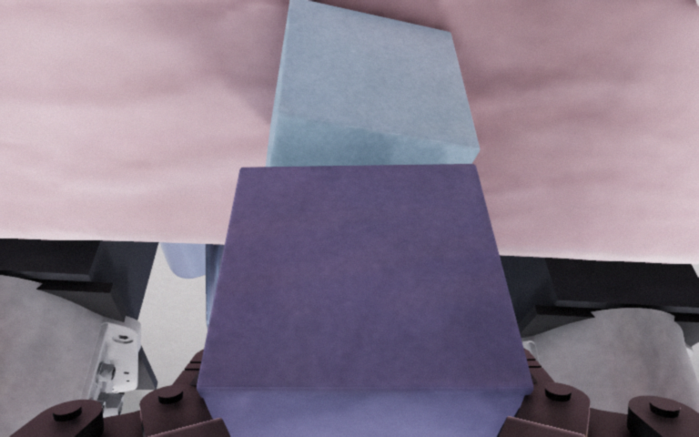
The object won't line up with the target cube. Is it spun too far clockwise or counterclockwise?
It's spun 15° too far counterclockwise.
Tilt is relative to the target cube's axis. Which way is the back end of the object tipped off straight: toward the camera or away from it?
The back end is tipped toward the camera.
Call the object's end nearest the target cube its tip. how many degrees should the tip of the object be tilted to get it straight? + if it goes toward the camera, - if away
+5°
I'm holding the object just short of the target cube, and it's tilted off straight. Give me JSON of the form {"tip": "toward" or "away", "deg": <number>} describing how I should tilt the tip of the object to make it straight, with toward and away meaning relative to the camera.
{"tip": "toward", "deg": 5}
